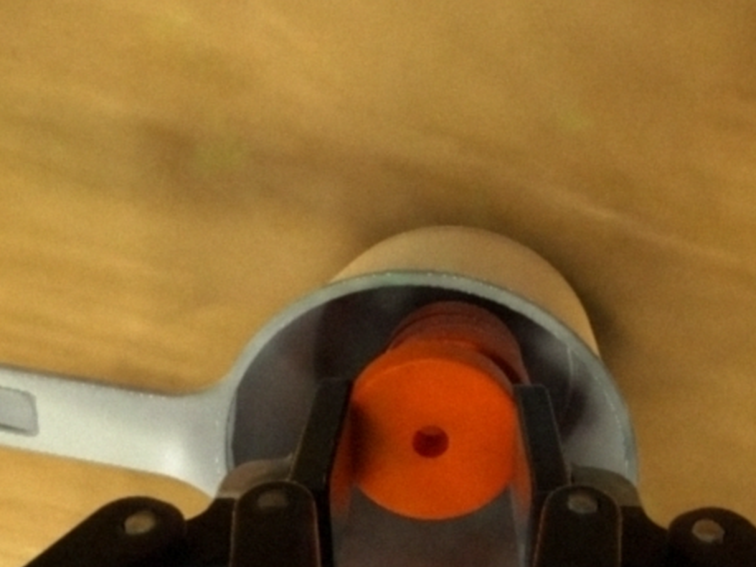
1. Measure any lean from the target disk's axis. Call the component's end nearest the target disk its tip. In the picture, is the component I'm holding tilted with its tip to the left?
Yes

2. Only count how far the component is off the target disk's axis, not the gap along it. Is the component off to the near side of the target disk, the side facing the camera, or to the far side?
near

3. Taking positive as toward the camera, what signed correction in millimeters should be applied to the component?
-5.5 mm

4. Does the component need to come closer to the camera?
No.

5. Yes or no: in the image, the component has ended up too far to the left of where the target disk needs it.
Yes

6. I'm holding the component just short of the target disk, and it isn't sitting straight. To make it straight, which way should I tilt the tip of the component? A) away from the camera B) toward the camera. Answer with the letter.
B

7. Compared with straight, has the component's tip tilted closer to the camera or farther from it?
Farther from the camera.

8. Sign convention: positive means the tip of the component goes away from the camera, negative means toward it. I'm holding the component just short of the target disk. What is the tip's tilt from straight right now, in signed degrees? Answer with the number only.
2.1
